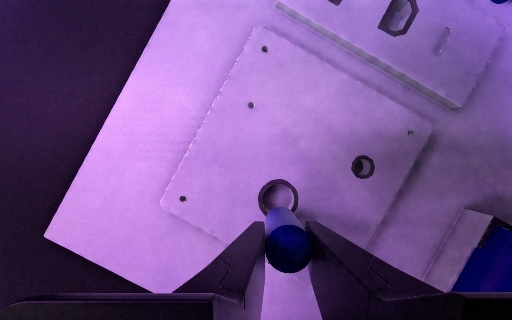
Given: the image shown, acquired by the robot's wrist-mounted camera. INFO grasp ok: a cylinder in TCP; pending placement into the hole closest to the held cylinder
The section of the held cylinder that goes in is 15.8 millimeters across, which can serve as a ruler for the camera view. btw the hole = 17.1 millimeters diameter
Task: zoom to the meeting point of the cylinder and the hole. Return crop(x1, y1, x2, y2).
crop(230, 170, 350, 290)
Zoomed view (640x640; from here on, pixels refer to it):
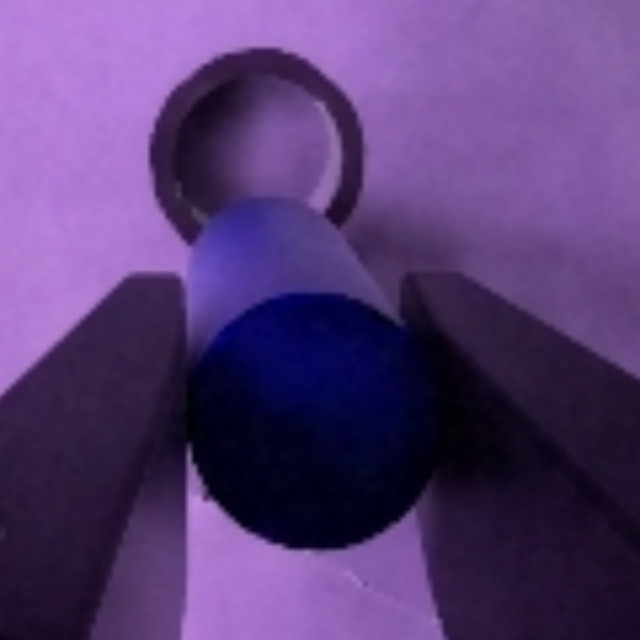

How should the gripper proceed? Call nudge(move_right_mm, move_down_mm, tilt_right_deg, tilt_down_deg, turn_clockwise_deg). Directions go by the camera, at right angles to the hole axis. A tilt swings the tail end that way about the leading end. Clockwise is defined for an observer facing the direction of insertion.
nudge(-0.1, -9.6, 4, 5, 0)

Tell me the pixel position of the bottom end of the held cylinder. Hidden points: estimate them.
[270, 279]

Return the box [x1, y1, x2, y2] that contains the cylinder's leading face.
[187, 195, 354, 363]

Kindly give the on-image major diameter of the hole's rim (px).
171 px

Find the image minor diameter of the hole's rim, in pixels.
167 px

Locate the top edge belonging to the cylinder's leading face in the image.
[270, 194]

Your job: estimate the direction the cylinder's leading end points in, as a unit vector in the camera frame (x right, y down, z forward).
[0.04, 0.05, 1.00]

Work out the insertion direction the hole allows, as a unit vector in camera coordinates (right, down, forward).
[-0.04, -0.03, 1.00]

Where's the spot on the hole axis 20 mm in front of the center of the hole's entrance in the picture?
[284, 200]

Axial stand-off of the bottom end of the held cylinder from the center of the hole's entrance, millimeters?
Unclear when looking along the axis: probably 5 to 21 mm. A side view would help.

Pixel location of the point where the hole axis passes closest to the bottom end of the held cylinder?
[269, 178]
